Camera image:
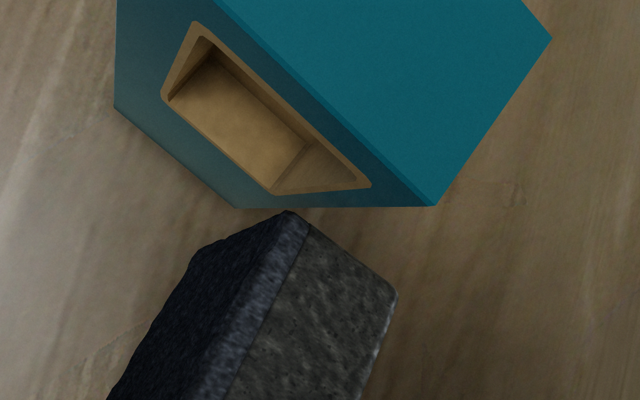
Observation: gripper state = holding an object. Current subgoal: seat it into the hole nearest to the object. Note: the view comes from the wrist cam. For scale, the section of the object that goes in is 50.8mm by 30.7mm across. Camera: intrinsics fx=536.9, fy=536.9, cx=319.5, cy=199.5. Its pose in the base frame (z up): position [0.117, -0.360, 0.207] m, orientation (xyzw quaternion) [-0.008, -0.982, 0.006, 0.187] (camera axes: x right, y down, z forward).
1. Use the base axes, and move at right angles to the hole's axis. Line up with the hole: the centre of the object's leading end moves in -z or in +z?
+z
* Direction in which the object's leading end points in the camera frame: [0.40, -0.79, 0.47]
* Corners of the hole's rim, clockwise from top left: (199, 30), (361, 180), (270, 191), (165, 99)
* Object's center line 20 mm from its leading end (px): (249, 342)
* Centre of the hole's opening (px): (244, 132)
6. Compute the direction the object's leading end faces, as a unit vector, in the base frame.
[-0.56, -0.78, -0.28]
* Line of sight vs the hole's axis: 75°
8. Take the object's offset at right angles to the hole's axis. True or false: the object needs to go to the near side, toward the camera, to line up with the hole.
True
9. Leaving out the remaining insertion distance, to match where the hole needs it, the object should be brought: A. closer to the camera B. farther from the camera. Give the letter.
A
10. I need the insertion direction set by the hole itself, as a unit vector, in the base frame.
[-0.65, -0.76, 0.00]
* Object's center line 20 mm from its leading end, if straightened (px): (234, 335)
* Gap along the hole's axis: 13.8 mm
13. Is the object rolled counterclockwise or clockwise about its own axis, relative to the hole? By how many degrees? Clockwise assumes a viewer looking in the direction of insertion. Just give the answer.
1° clockwise
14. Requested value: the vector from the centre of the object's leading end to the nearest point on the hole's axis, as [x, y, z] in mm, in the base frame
[21.0, -18.0, 8.3]
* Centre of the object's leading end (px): (289, 263)
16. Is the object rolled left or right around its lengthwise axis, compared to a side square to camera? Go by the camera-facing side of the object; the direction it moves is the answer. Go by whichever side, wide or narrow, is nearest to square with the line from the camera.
Right
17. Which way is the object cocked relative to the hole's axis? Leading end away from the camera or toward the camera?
Away
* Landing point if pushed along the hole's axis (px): (325, 216)
